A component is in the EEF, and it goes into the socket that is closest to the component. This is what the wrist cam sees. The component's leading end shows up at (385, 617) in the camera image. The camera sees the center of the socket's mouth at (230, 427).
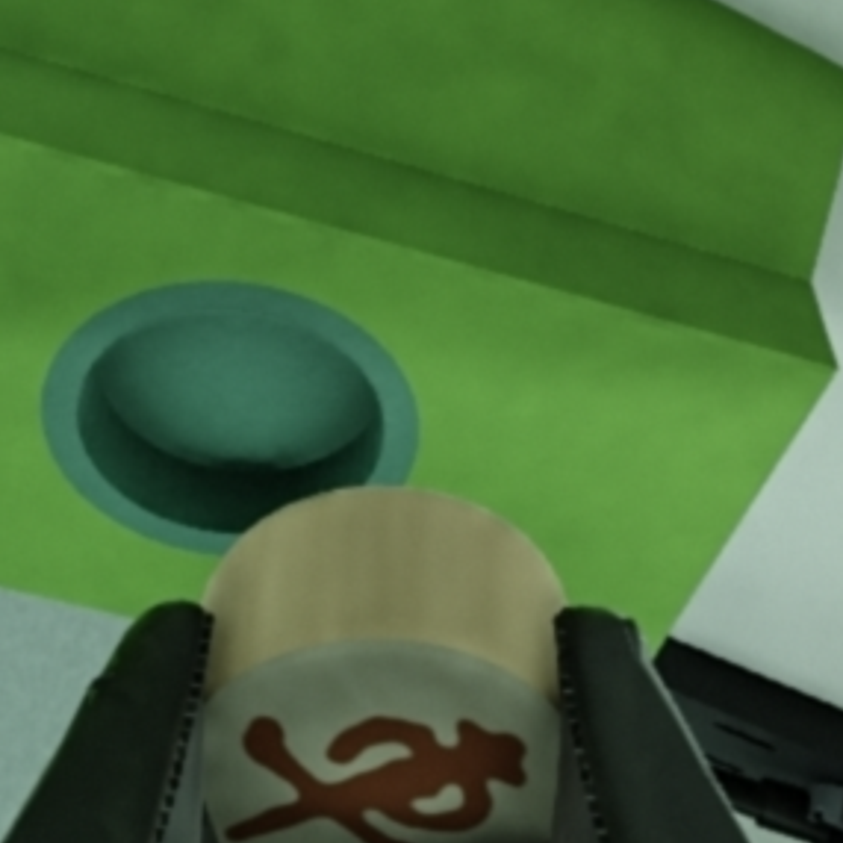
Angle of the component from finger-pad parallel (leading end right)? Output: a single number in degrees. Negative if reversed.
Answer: 1
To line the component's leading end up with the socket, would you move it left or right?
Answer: Left
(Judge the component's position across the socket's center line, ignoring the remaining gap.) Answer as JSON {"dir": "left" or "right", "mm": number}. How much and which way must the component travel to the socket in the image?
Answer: {"dir": "left", "mm": 13.5}
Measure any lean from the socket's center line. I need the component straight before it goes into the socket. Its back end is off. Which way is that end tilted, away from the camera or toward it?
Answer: Toward the camera.
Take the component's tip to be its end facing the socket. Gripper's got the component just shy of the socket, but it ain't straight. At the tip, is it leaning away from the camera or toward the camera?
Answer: Away
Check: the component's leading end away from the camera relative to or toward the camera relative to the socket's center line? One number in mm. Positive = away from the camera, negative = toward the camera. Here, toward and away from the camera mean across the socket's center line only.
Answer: -14.0
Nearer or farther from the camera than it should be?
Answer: nearer
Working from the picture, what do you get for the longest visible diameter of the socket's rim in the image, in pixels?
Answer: 309 px
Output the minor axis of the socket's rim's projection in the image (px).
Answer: 222 px
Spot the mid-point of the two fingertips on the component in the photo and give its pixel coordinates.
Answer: (382, 673)
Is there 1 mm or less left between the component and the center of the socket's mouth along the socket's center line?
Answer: No
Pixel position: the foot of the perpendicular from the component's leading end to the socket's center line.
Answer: (175, 728)
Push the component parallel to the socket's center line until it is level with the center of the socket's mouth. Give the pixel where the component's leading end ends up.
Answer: (400, 325)
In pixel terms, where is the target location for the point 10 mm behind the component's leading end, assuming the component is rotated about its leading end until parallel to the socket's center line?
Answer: (378, 758)
